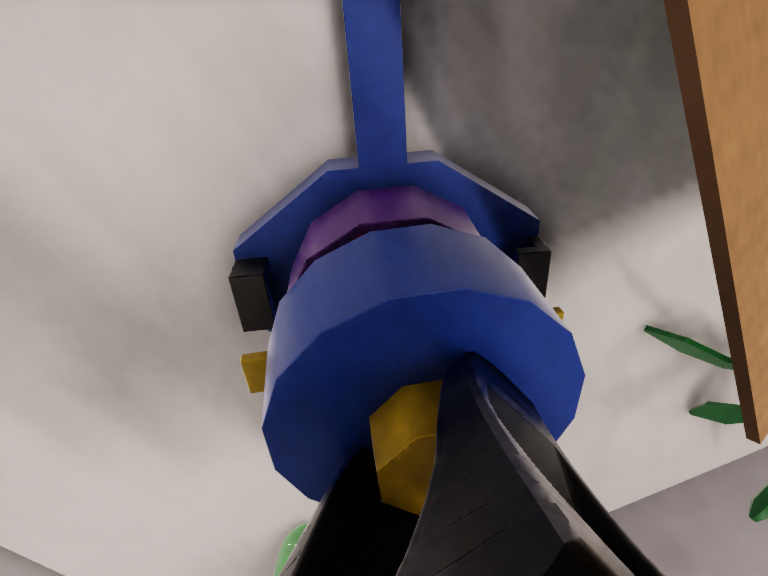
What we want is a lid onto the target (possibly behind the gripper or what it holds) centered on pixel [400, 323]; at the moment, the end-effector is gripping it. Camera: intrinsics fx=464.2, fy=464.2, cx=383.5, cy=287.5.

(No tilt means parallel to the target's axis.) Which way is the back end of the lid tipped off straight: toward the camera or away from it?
The back end is tipped away from the camera.

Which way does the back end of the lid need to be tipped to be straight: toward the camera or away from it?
The back end needs to be tipped toward the camera.

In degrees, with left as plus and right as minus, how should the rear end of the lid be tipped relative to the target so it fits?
+4°

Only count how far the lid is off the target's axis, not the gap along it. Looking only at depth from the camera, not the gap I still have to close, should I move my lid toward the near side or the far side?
Toward the near side.
